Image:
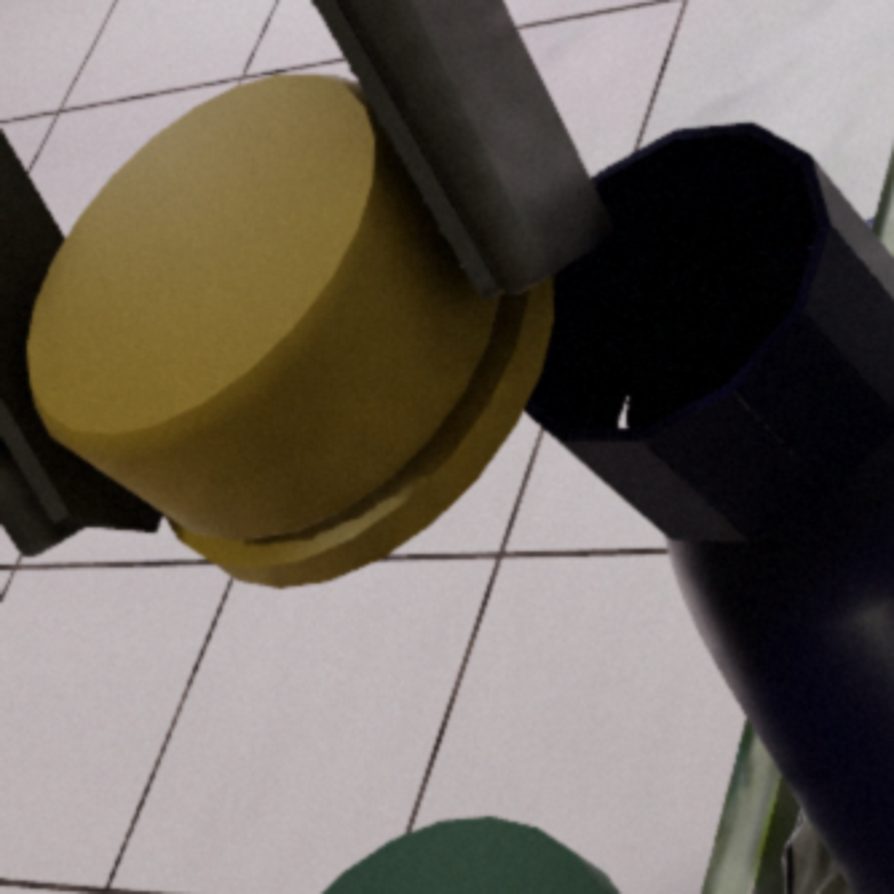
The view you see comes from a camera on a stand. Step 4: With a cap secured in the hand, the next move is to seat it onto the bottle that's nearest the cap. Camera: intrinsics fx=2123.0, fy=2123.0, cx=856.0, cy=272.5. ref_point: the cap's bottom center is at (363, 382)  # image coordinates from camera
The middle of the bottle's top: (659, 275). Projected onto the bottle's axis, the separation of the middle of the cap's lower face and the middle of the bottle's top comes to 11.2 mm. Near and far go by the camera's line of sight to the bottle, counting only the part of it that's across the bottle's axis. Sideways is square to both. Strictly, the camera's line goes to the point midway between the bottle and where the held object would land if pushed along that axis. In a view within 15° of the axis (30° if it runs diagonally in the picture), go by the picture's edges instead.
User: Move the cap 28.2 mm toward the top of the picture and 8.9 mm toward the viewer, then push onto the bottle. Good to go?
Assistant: Yes. It's already straight, so go ahead.
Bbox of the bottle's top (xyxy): [499, 124, 826, 442]
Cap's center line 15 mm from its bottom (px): (265, 301)
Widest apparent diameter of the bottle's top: 381 px
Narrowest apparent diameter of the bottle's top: 249 px
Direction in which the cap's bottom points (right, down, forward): [0.46, 0.55, 0.70]
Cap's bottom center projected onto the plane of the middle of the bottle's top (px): (430, 437)
